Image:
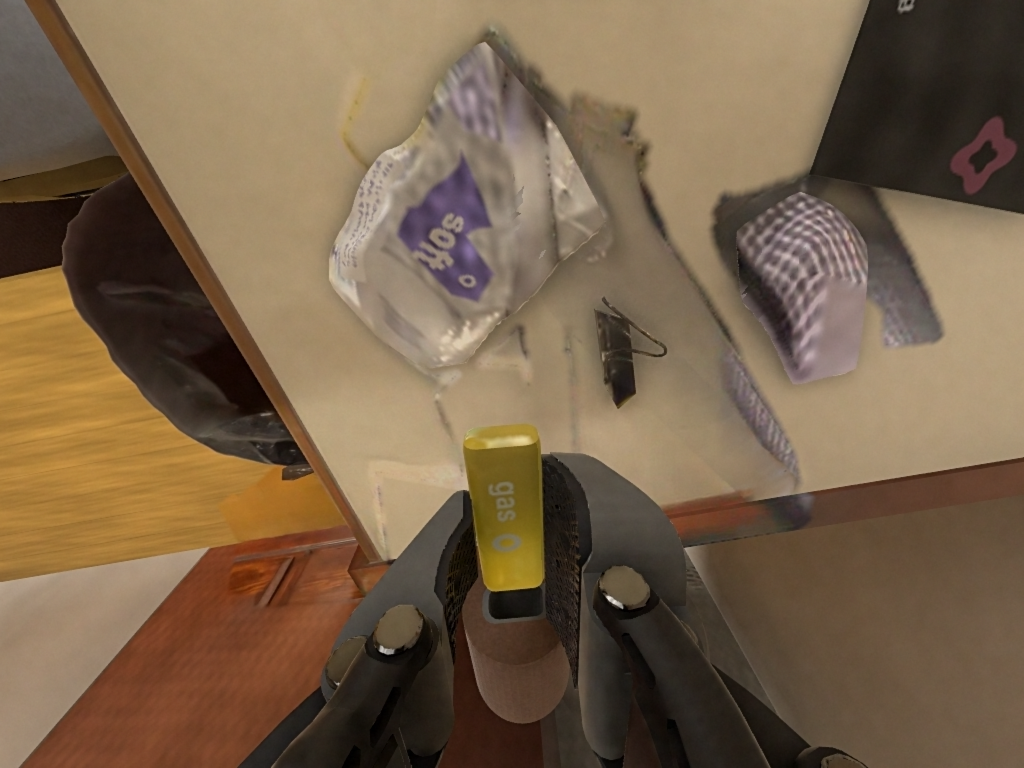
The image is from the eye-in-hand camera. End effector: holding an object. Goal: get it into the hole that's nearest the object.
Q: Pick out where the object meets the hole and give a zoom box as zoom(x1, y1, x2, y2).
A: zoom(310, 350, 670, 710)
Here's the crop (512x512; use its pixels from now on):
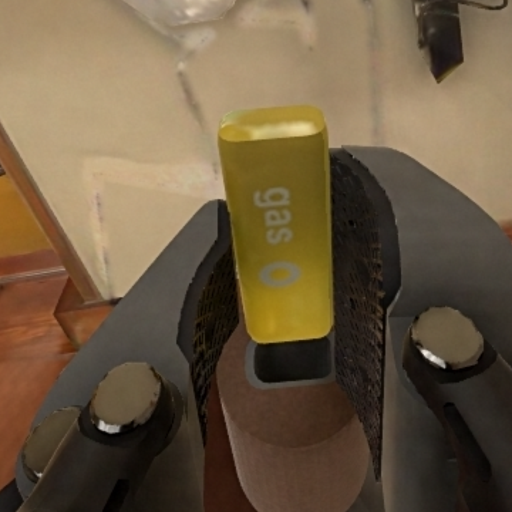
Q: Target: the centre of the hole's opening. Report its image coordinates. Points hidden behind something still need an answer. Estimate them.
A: (293,357)
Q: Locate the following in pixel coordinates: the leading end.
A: (290,322)
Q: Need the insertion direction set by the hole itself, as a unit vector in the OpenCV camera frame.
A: [0.06, 0.89, 0.45]
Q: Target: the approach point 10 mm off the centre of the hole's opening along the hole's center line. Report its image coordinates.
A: (291,335)
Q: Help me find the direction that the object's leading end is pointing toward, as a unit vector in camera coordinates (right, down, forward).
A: [0.06, 0.89, 0.44]
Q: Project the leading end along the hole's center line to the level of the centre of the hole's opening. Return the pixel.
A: (295,381)
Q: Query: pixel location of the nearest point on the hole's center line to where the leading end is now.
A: (287,298)
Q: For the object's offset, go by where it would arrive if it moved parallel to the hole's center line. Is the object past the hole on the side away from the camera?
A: No
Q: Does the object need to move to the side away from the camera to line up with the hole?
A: Yes
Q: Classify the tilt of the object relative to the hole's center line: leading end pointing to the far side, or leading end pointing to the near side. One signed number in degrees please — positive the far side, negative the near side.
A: 0
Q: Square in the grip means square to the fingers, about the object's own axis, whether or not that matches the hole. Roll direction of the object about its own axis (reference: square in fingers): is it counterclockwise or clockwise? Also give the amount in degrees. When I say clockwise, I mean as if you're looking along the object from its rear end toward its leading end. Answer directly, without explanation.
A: 0°
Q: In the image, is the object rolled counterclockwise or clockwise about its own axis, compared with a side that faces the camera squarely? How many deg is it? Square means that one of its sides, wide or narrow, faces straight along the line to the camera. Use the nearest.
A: 1° clockwise
